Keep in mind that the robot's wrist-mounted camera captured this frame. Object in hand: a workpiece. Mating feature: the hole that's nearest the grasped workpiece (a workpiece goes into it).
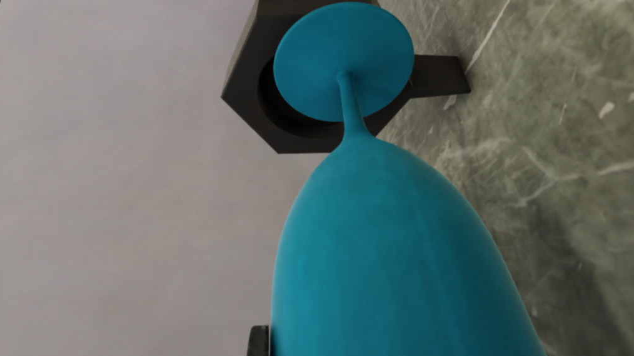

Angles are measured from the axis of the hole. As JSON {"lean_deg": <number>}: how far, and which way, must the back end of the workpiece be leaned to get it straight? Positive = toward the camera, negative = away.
{"lean_deg": 2}

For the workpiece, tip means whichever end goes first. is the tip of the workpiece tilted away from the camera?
no

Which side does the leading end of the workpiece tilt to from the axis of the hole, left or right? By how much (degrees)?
Left, 5°

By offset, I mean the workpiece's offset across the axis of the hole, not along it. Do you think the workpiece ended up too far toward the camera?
Yes

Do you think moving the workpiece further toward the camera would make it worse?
Yes

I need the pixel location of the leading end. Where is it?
[343, 68]

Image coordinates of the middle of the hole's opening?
[317, 95]

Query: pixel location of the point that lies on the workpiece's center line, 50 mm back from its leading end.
[356, 134]

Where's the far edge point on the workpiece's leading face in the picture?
[343, 119]

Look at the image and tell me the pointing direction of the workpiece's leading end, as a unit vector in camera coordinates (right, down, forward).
[-0.08, -0.79, 0.61]

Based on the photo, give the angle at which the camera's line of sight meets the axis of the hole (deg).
38°

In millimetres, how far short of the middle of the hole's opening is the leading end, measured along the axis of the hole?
19.6 mm

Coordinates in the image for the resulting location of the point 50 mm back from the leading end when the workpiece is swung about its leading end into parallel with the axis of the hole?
[348, 132]

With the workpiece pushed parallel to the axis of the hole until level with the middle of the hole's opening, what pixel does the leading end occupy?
[342, 48]
